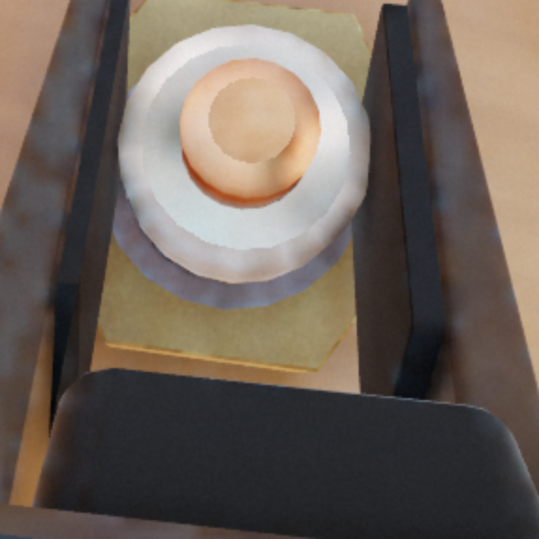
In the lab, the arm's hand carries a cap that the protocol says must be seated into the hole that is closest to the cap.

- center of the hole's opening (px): (232, 174)
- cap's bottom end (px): (239, 167)
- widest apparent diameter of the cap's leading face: 231 px
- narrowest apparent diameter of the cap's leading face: 224 px
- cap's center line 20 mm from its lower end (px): (245, 144)
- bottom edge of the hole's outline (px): (234, 283)
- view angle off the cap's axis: 8°
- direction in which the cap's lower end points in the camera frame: [0.06, 0.19, 0.98]
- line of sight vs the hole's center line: 10°
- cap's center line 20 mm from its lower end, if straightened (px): (250, 141)
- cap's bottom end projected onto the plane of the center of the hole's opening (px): (229, 191)
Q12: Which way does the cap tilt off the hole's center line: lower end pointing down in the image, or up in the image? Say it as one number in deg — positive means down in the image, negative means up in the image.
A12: -1
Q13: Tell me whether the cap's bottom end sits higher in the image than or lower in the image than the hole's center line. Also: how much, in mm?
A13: 2.6 mm lower
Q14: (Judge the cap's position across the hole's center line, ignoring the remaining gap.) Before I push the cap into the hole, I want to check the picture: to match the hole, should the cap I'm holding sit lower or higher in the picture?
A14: higher
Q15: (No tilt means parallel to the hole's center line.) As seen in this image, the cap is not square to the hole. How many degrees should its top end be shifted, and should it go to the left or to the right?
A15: 2 degrees, to the right
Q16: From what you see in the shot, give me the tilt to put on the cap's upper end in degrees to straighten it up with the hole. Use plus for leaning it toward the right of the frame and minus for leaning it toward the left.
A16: 2°
